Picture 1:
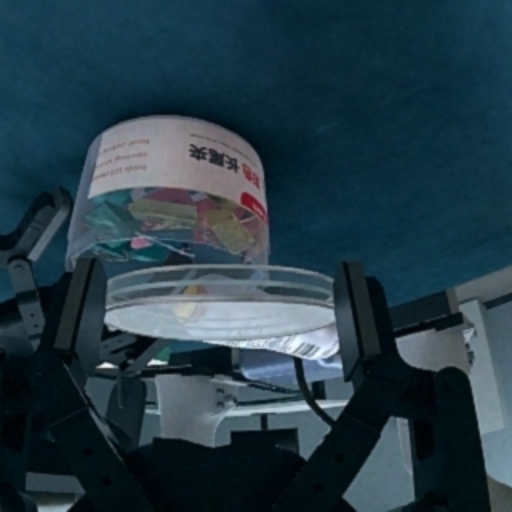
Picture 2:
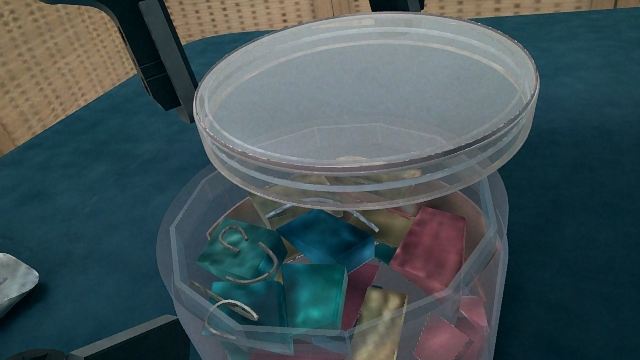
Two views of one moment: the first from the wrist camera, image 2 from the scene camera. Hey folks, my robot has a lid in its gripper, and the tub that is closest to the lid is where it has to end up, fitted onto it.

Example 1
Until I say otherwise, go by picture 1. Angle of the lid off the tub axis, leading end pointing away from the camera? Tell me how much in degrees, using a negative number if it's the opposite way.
-5
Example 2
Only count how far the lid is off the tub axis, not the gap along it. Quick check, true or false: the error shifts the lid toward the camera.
True
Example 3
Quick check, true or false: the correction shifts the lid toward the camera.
False
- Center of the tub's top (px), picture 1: x=167, y=278
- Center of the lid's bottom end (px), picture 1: x=220, y=298
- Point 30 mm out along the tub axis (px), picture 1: x=164, y=339
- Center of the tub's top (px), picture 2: x=325, y=199
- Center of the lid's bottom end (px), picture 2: x=359, y=104
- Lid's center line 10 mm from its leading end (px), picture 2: x=357, y=75
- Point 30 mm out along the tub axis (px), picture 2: x=307, y=104
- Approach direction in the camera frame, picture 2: [0.16, 0.81, 0.56]
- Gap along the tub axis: 15 mm
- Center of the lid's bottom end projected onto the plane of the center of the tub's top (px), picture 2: x=364, y=145
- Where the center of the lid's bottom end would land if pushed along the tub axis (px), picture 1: x=220, y=265
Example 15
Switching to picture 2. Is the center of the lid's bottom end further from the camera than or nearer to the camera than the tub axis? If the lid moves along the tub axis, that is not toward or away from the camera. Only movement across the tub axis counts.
Further
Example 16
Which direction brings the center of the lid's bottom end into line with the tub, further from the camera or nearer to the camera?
Nearer
